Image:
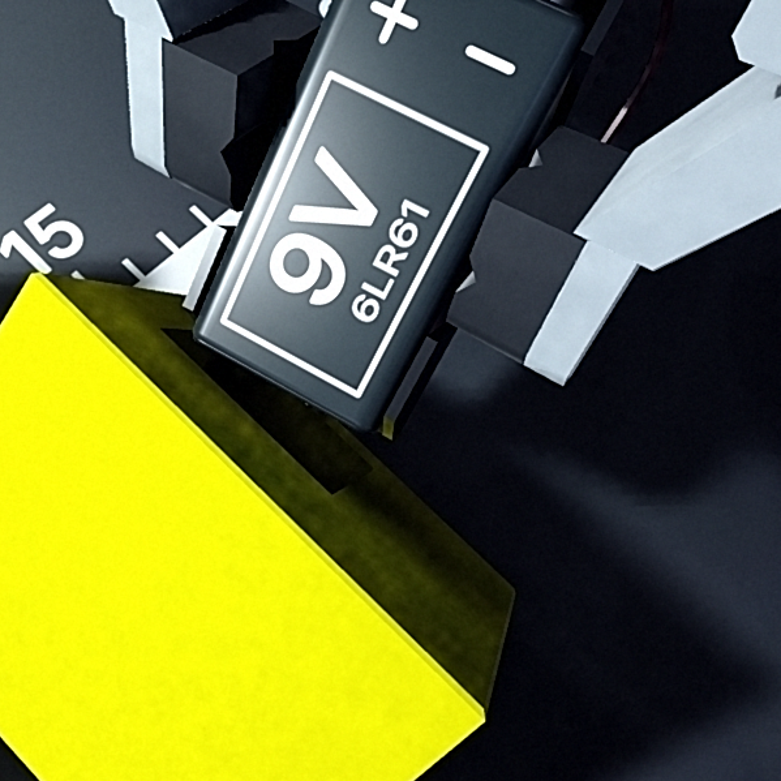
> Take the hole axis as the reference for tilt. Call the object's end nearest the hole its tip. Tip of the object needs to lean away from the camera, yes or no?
Yes
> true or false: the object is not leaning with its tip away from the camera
true
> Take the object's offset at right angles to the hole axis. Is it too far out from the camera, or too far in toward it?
Too far in toward the camera, 3 mm.
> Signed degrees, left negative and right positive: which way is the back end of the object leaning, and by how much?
-13°
